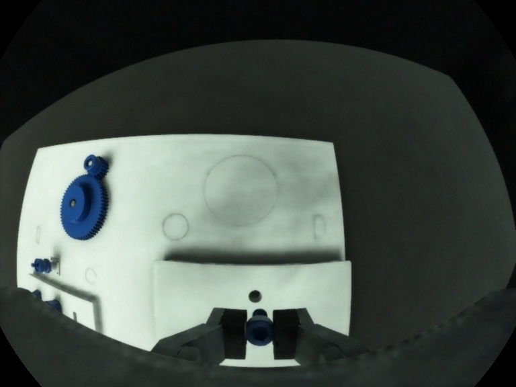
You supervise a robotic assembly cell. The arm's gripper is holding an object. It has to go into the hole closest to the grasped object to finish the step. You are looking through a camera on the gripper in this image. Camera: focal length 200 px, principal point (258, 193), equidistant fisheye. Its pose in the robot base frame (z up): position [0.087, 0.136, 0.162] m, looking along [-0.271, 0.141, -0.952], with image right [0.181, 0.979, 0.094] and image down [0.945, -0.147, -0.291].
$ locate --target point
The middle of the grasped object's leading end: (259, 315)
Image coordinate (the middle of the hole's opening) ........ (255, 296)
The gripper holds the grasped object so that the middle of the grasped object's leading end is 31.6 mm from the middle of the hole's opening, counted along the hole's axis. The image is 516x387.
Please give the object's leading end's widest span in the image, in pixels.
15 px
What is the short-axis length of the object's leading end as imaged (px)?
13 px
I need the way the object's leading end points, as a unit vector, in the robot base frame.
[0.04, 0.10, -0.99]
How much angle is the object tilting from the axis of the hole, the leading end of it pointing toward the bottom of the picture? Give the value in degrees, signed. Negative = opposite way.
1
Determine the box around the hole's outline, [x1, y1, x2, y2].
[248, 290, 261, 302]
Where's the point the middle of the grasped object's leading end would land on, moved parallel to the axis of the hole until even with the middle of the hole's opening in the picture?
(255, 301)
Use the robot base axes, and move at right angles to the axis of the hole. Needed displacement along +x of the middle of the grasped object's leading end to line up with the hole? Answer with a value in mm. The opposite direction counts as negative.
-4.0
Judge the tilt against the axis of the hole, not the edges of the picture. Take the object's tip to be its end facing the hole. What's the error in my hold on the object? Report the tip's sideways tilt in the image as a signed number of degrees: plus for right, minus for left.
6°
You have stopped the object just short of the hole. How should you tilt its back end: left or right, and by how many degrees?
Right, 6°
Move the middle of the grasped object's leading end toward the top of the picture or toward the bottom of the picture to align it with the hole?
Up
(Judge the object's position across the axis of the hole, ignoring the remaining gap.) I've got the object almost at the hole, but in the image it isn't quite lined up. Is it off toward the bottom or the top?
bottom
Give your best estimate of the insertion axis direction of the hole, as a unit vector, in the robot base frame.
[0.00, 0.00, -1.00]
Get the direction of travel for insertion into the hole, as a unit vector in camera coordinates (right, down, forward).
[-0.09, 0.29, 0.95]
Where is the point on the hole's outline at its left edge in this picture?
(248, 296)
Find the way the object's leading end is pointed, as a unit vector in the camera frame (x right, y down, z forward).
[0.02, 0.31, 0.95]
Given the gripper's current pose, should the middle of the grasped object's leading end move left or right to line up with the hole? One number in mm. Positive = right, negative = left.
0.2
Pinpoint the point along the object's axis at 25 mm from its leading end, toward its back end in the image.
(259, 330)
